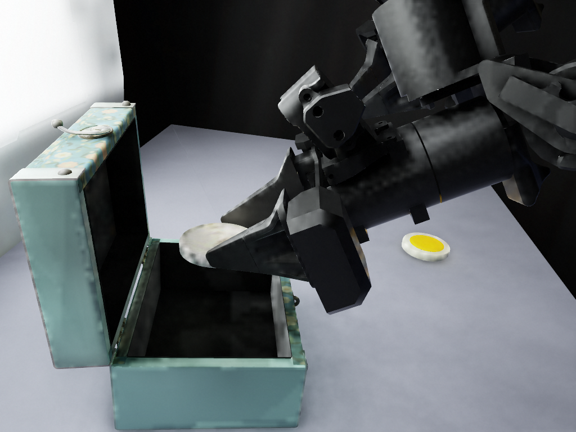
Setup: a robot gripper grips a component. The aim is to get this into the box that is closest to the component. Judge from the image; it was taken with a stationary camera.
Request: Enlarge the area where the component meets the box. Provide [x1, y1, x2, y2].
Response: [100, 150, 380, 430]
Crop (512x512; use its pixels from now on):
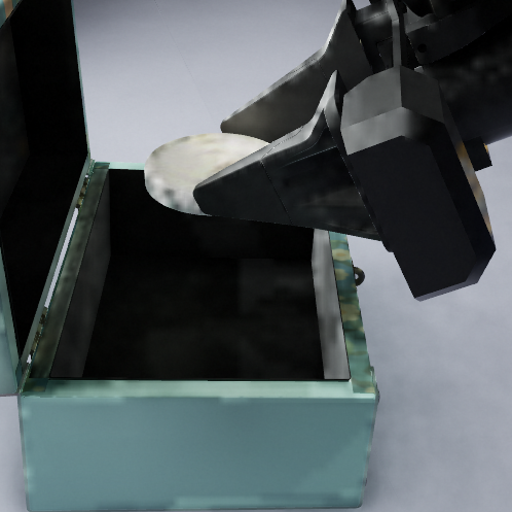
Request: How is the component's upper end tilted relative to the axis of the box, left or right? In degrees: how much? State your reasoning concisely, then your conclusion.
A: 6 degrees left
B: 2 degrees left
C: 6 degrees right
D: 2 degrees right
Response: Leading end at (217, 181)
10 mm back along its center line: (216, 159)
If it were straight, that would be at (217, 160)
The difference has a component of 1.0 px left
At about 2.53 px/mm, that's 1.0 / 2.53 = 0.4 mm
Its upper end leans asin(0.4 / 10) = 2° that way, so its leading end points right
Answer: B
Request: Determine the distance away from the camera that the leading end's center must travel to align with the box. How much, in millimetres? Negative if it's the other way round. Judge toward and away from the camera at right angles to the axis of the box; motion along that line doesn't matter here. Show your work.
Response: Leading end at (217, 181), box at (210, 257)
Gap along the axis ≈ 36.1 mm
Pushed straight in, it lands at (213, 255)
Its miss has a component of 2.0 px away from the camera
Scale that way ≈ 1.39 px/mm
Offset = 2.0 / 1.39 = 1.4 mm
Answer: -1.4
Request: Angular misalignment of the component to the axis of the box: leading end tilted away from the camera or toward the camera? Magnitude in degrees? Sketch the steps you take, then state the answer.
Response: If it were straight, the component would be seen about 60° from end-on
It's seen about 62° from end-on
Its upper end leans 62 - 60 = 2° away from the camera, so its leading end points toward the camera
Answer: toward, 2 degrees
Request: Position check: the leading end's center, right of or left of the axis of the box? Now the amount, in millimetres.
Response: right, 1.2 mm
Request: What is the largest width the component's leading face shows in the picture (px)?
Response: 141 px
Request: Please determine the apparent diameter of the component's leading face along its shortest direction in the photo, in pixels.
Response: 66 px
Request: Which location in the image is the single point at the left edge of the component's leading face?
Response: (145, 182)
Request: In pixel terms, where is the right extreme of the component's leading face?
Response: (287, 181)
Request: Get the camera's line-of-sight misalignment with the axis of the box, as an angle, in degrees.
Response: 55 degrees
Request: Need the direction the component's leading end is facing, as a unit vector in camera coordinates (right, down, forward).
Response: [-0.06, 0.91, 0.40]
